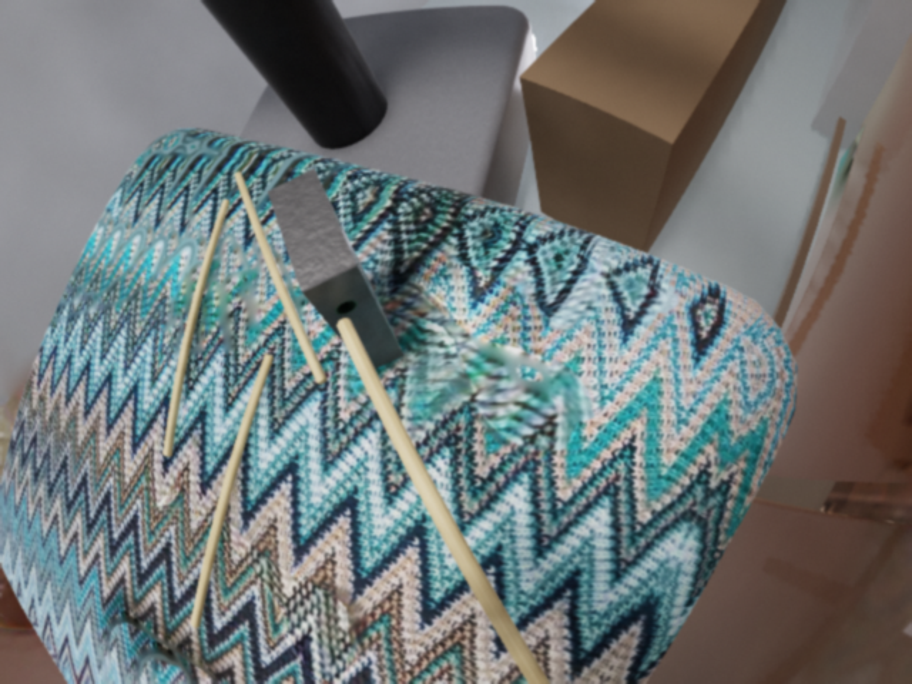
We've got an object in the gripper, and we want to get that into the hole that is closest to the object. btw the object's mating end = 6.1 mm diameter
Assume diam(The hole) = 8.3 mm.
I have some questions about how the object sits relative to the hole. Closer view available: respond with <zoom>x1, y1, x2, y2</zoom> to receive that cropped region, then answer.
<zoom>280, 250, 430, 400</zoom>
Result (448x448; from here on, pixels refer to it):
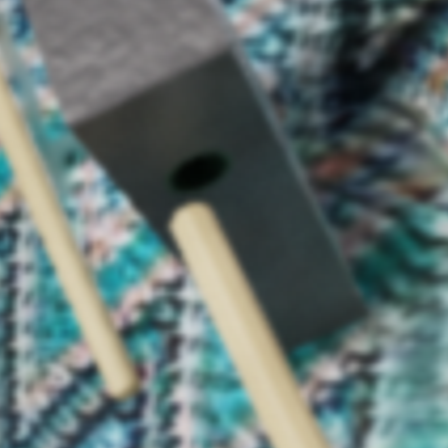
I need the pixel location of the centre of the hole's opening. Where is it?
(199, 172)
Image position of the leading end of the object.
(188, 212)
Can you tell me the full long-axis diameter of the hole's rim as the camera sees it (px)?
62 px
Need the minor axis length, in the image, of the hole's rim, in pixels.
30 px
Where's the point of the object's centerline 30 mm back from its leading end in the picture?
(282, 408)
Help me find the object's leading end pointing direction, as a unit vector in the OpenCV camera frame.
[-0.47, -0.83, 0.30]
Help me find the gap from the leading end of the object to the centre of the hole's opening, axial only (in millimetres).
6.1 mm
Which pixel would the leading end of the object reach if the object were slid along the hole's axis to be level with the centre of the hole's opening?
(172, 175)
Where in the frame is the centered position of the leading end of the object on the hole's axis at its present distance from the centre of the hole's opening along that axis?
(214, 209)
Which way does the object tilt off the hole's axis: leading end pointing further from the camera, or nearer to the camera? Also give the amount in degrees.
Nearer, 2°
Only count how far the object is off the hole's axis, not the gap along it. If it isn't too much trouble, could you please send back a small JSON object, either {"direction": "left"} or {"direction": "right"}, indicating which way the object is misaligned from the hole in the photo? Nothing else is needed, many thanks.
{"direction": "left"}
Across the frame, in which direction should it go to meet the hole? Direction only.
right
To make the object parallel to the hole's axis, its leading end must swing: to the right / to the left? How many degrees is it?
Right, 2°
